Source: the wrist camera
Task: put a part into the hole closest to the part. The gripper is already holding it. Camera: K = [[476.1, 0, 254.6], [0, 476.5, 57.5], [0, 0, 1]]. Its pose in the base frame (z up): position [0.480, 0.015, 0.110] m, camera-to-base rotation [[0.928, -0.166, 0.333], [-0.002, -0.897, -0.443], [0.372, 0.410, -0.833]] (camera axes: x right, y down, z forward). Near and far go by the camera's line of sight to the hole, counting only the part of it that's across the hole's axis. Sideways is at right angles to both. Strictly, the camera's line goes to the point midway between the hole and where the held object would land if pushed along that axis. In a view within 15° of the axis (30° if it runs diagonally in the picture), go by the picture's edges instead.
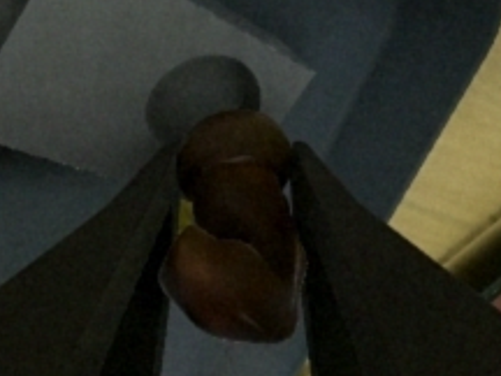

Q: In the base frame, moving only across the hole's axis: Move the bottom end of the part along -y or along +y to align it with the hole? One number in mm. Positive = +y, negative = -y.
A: +7.6
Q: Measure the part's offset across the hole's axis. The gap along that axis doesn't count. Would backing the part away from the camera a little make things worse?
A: Yes
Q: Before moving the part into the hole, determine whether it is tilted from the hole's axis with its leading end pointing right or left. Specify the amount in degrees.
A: right, 13°
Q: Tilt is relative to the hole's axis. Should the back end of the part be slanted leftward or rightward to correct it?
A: It should be slanted rightward.
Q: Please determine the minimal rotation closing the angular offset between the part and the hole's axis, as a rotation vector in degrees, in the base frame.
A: [-4, 13, 0]
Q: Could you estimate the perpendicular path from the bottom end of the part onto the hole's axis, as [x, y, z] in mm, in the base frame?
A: [-3.7, 7.6, 0.0]
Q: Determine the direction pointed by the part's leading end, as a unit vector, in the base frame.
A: [0.22, 0.07, -0.97]
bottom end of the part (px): [232, 152]
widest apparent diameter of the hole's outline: 121 px
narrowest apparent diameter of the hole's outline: 98 px
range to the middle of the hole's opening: 12.5 cm
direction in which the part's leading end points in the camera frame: [-0.16, -0.50, 0.85]
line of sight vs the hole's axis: 35°
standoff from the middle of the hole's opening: 10.5 mm
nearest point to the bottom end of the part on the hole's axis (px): [217, 131]
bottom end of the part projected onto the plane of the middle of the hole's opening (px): [219, 130]
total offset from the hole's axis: 8.4 mm
